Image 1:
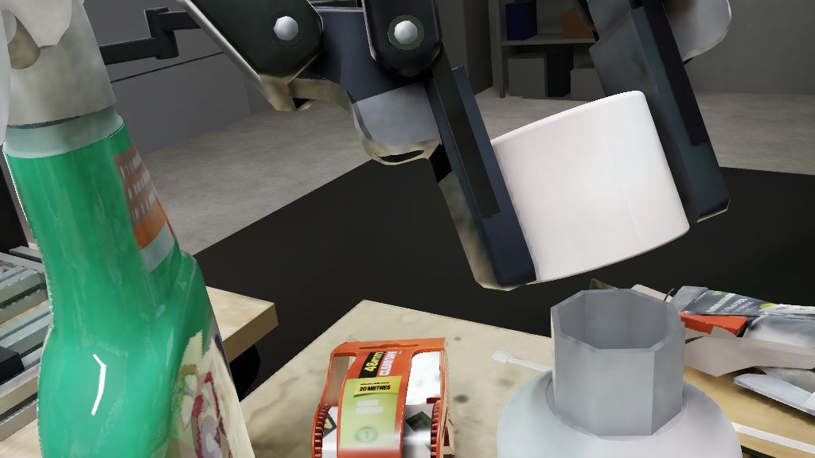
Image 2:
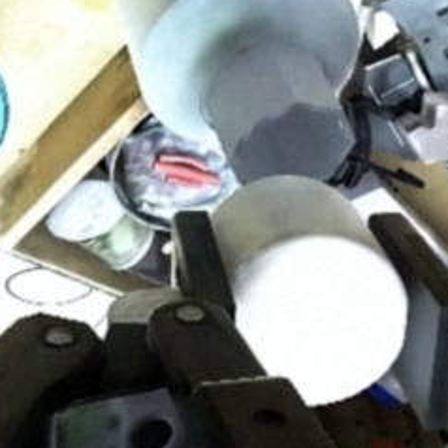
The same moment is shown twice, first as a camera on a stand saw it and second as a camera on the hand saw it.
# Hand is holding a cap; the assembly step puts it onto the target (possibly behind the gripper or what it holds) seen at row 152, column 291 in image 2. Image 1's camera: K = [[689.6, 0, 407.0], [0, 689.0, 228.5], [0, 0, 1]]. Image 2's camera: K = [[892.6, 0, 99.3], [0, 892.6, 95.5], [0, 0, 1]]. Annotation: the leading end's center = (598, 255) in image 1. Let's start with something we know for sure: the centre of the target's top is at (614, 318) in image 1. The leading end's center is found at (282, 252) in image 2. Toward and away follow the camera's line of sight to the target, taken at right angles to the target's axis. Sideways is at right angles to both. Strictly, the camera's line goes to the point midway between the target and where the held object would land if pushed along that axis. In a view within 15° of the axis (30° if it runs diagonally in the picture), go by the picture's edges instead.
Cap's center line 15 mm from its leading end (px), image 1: (572, 177)
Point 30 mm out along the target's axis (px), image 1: (615, 179)
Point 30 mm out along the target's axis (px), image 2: (345, 269)
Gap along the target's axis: 19.0 mm
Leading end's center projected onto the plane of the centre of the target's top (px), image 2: (253, 181)
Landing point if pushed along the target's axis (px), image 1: (598, 344)

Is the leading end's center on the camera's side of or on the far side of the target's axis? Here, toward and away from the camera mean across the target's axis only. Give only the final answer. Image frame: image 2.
Far side

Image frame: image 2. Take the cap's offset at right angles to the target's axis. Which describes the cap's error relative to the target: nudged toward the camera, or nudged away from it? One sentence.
It's nudged away from the camera.

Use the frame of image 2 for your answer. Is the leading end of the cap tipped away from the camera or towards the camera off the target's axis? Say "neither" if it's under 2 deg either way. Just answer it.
Away

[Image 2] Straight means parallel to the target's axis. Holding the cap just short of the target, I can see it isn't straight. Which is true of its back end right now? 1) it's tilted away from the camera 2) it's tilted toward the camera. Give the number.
2
